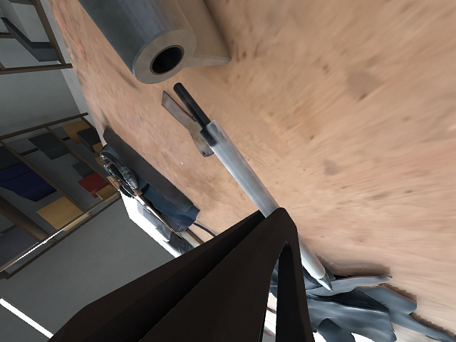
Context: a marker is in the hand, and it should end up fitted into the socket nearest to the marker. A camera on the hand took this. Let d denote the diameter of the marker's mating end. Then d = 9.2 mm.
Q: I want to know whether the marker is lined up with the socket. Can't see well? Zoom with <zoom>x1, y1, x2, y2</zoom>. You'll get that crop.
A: <zoom>110, 0, 280, 170</zoom>
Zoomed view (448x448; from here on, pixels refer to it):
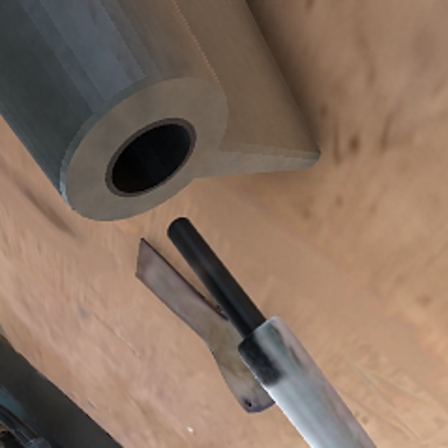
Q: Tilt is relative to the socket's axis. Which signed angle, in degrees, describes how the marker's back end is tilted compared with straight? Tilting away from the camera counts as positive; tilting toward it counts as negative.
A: -3°
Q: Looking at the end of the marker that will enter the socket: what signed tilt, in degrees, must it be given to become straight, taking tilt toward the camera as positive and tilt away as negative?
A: 3°
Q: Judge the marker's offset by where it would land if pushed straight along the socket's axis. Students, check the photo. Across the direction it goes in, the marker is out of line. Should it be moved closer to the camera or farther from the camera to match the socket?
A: Closer
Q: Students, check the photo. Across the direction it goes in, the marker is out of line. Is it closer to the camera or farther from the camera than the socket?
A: Farther
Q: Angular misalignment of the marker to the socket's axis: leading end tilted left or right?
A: left
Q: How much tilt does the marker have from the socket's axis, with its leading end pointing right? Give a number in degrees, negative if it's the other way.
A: -4
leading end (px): [175, 224]
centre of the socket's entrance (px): [152, 161]
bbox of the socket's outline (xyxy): [111, 124, 190, 193]
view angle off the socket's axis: 66 degrees
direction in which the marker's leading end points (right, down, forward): [-0.60, -0.76, -0.26]
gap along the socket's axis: 6.8 mm
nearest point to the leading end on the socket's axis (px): [184, 211]
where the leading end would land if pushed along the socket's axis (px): [143, 176]
